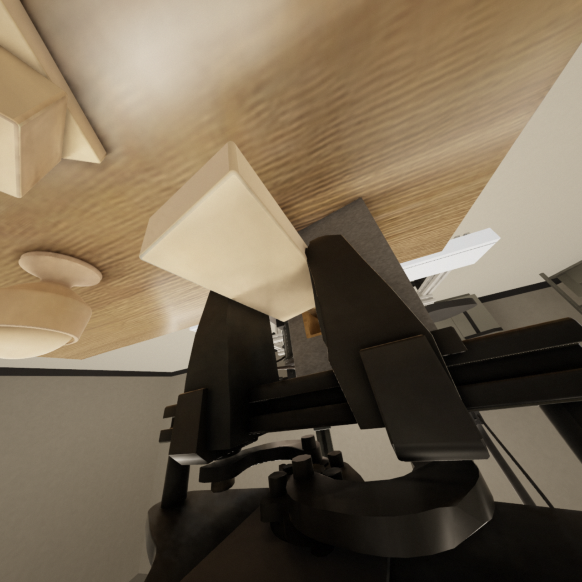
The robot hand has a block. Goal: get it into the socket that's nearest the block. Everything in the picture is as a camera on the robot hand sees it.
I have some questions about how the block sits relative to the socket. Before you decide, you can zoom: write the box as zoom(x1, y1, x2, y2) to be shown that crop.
zoom(110, 100, 430, 420)
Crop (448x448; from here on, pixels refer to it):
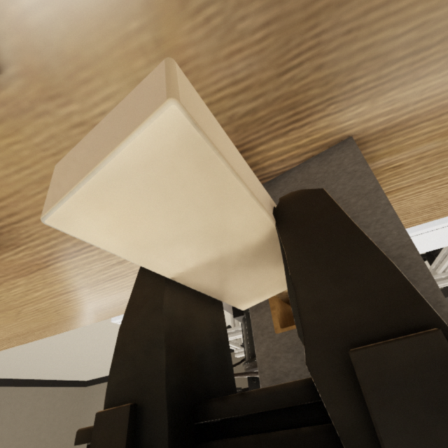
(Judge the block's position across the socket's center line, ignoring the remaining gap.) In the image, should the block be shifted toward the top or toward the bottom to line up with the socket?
Toward the bottom
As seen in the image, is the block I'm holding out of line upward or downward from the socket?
upward
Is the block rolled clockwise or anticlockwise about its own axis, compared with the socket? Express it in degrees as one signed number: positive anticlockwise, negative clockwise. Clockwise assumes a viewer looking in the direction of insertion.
+8
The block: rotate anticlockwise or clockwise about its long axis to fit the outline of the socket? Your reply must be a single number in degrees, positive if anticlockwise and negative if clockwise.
-8
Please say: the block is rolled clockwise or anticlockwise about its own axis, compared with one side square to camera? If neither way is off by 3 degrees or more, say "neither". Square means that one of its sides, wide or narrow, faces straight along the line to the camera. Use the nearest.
Clockwise
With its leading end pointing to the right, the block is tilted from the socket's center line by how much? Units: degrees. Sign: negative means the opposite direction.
0
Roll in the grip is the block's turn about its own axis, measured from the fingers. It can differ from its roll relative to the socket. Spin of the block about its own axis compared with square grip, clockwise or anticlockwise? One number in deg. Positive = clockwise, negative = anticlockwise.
-7
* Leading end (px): (272, 277)
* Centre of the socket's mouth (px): (308, 300)
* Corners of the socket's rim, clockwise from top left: (273, 294), (338, 271), (351, 308), (280, 329)
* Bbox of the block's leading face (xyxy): [234, 241, 318, 312]
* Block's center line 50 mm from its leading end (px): (158, 184)
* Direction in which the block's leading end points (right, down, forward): [0.48, 0.37, 0.80]
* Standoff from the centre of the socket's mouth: 29 mm
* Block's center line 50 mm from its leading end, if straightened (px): (157, 185)
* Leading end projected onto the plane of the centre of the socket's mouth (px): (300, 299)
